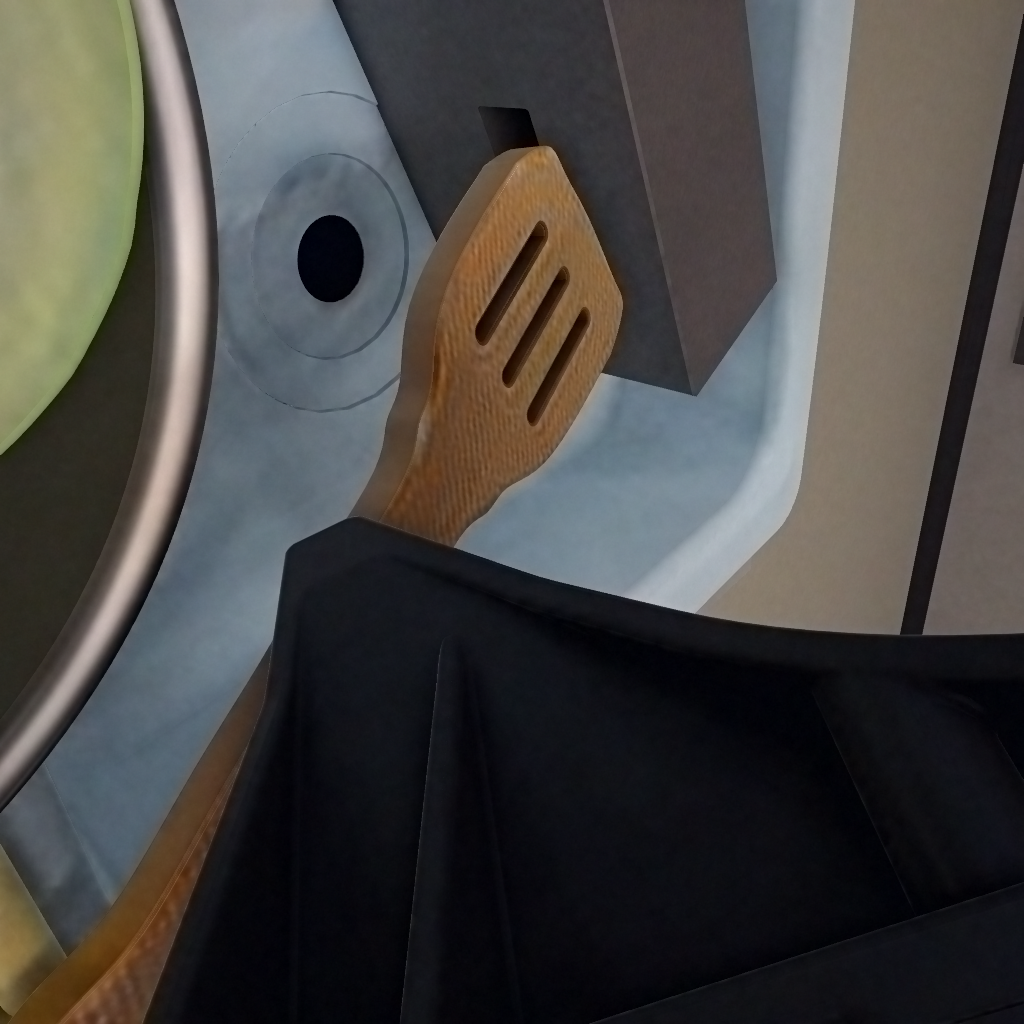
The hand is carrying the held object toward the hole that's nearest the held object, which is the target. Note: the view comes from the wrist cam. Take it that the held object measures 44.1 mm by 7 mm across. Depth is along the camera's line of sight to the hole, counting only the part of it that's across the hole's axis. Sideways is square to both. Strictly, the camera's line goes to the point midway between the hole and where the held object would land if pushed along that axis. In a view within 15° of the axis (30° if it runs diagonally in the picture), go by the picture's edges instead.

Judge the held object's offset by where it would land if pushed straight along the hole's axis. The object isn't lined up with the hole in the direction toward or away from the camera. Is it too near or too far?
Too near
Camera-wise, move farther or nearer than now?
Farther
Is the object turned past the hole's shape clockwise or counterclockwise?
counterclockwise
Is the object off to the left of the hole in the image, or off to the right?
It's off to the right.
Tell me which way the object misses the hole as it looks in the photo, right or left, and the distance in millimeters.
Right, 7 millimeters
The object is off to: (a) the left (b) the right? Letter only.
b
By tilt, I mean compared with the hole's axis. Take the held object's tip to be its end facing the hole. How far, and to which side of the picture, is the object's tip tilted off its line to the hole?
8.6° to the left
